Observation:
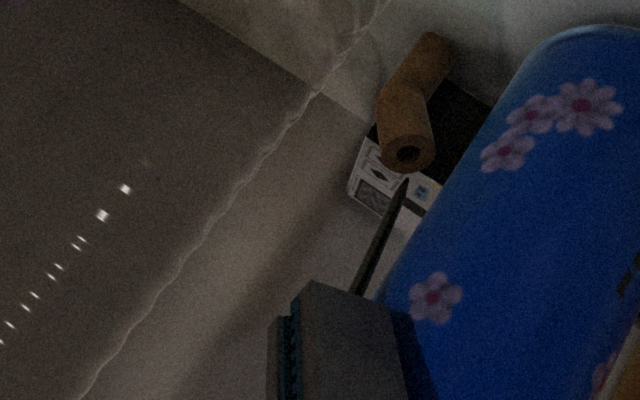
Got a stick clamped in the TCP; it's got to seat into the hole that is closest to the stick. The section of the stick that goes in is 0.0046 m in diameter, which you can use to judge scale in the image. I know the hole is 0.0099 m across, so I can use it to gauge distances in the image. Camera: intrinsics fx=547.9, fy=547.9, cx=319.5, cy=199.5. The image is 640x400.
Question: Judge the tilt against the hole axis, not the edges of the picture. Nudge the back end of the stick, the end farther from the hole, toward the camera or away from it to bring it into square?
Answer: Away from it
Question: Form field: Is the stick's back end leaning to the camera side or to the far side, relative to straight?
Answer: The back end leans 24° to the camera side.
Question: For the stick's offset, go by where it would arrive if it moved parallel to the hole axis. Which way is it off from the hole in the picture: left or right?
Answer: Left
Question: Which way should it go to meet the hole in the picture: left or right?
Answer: Right
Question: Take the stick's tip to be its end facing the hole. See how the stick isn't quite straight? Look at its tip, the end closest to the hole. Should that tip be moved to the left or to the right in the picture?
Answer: Left
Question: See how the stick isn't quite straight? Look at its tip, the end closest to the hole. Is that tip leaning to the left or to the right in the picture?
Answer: Right
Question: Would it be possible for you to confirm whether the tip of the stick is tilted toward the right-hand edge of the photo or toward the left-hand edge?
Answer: It is tilted toward the right-hand edge.
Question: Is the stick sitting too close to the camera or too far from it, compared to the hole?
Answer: Too far
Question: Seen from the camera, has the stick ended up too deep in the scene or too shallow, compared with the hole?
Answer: Too deep
